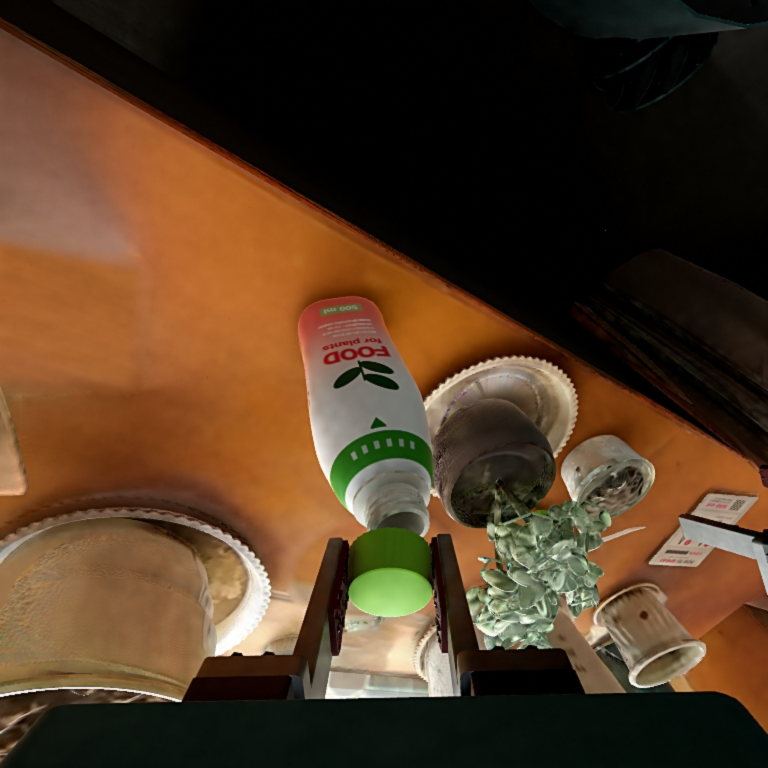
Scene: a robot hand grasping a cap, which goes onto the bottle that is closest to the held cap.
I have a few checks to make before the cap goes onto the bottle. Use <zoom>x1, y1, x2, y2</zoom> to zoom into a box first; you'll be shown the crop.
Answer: <zoom>320, 470, 470, 620</zoom>
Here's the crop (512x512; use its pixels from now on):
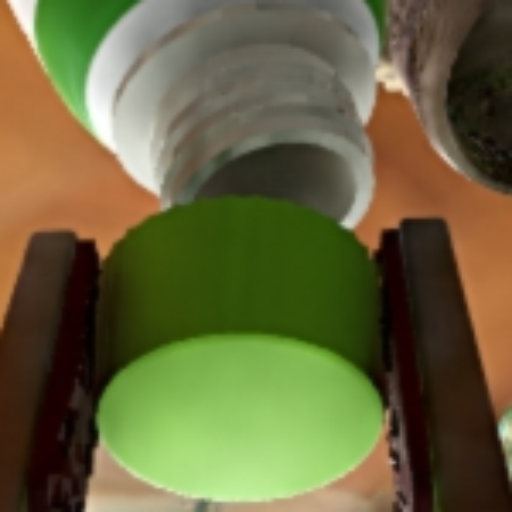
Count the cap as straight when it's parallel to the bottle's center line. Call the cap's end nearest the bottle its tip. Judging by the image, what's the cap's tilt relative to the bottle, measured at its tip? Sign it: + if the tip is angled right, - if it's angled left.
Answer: 12°
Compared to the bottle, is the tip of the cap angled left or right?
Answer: Right.
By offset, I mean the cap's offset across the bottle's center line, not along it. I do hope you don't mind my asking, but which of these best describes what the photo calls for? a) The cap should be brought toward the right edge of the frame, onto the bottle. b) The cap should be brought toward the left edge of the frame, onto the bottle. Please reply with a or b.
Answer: a
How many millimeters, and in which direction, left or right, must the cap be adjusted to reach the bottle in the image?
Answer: 6.6 mm, right
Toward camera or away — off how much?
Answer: 2.9 mm toward the camera.
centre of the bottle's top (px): [274, 203]
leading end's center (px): [238, 288]
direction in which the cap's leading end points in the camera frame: [0.00, -0.55, 0.83]
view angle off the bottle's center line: 52°
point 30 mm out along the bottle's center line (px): [343, 431]
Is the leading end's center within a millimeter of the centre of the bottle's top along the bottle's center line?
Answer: no
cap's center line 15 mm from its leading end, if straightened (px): [270, 408]
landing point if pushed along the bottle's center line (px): [216, 204]
